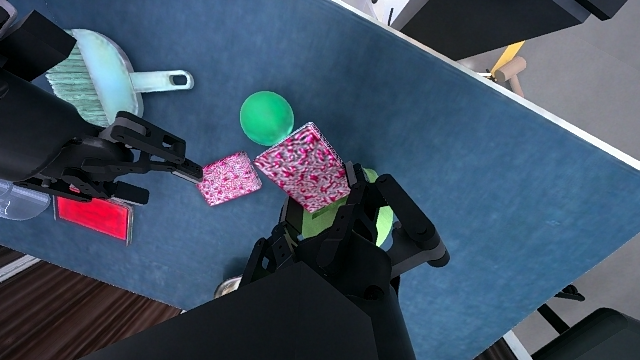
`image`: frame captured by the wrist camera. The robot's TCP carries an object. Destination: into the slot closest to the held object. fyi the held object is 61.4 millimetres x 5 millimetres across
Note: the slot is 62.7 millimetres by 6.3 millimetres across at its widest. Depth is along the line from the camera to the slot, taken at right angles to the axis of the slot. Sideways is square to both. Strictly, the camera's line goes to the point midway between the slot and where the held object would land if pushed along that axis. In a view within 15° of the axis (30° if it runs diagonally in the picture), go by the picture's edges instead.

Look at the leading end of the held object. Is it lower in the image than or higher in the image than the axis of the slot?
Higher
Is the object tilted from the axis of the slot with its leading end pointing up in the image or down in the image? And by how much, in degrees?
3° down
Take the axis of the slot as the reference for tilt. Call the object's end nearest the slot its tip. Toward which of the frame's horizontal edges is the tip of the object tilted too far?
Toward the bottom edge
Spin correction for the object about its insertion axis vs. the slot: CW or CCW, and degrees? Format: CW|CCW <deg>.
CCW 3
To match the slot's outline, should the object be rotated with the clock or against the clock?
against
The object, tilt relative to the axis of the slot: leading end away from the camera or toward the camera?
Toward
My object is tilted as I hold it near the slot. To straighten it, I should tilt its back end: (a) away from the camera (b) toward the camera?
b
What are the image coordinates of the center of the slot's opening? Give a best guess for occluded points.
[335, 203]
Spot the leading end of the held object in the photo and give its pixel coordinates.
[335, 200]
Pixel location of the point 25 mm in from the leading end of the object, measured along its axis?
[322, 186]
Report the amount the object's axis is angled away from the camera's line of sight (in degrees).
45
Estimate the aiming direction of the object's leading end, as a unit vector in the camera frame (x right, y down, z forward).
[0.54, 0.57, 0.61]
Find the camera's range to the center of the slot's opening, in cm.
22.2 cm
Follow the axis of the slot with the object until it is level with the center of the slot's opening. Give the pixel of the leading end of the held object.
[336, 201]
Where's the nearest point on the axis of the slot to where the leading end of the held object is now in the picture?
[334, 202]
